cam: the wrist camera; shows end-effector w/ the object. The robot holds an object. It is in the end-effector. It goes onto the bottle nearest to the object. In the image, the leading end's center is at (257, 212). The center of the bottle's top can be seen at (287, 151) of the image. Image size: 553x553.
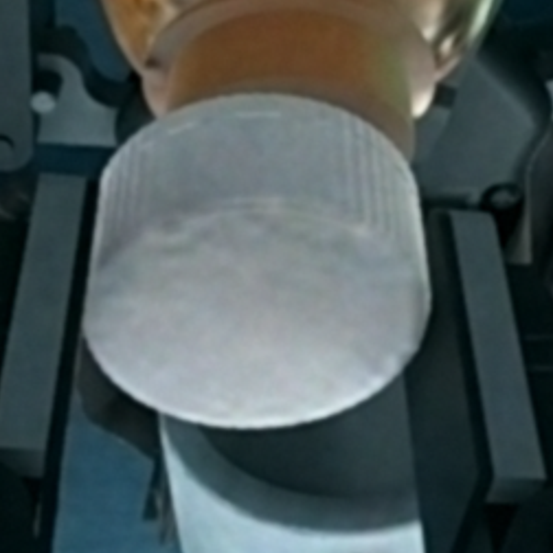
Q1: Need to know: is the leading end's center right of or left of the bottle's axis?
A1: Left

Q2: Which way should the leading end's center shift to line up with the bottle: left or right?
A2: Right

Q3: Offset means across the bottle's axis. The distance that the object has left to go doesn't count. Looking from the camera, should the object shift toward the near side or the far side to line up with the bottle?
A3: Far side

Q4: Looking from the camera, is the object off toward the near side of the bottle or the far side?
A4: Near side

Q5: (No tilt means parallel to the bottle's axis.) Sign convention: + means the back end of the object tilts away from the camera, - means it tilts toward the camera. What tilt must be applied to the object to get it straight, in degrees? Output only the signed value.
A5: +13

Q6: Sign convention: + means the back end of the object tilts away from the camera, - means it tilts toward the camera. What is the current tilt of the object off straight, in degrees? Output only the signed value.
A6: -13

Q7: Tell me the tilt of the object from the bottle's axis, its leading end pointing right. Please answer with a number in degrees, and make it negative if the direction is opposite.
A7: -1

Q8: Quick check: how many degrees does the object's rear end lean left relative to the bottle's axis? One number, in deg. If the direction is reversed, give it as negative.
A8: -1
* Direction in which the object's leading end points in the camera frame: [-0.07, -0.57, 0.82]
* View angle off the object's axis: 47 deg
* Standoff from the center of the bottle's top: 10.1 mm
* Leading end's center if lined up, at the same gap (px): (286, 222)
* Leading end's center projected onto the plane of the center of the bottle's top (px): (259, 141)
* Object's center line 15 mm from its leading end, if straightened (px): (254, 328)
